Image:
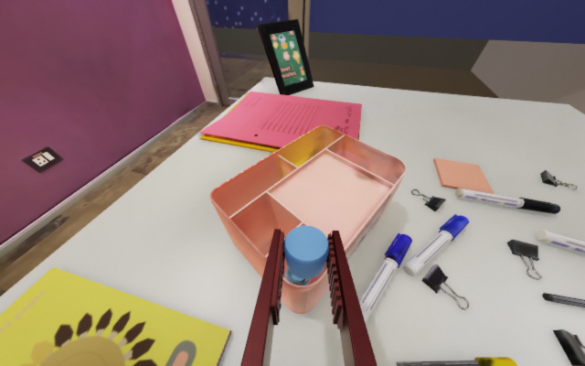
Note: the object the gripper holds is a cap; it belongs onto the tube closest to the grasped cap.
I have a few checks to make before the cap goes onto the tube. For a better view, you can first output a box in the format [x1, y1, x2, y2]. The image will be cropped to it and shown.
[230, 220, 340, 330]
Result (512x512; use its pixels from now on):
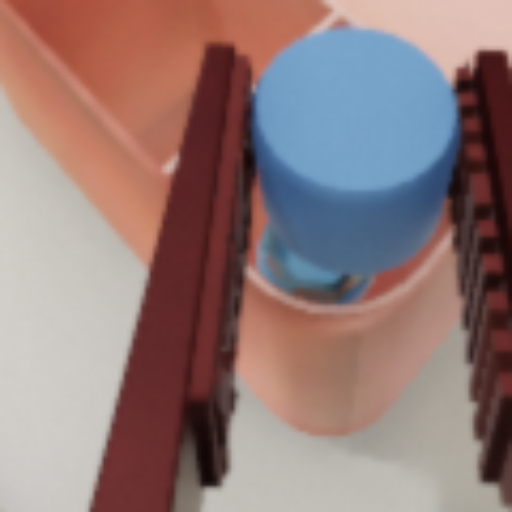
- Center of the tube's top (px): [319, 233]
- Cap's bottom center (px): [351, 194]
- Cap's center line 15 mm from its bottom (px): [354, 129]
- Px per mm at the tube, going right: 5.3
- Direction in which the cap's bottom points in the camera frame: [0.02, 0.82, 0.57]
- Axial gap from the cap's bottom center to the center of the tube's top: 44.8 mm
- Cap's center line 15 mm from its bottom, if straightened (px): [356, 152]
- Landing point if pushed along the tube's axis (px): [340, 287]
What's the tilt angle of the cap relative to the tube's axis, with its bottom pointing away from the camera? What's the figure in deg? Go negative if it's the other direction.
-12
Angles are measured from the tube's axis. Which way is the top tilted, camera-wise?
Away from the camera.
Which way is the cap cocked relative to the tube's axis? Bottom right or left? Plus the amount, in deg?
2° right
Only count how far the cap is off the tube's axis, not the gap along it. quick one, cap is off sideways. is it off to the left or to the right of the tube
to the right
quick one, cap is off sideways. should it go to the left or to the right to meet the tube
to the left
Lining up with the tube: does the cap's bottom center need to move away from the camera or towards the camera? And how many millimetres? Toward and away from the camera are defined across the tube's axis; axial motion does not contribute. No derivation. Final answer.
8.8 mm away
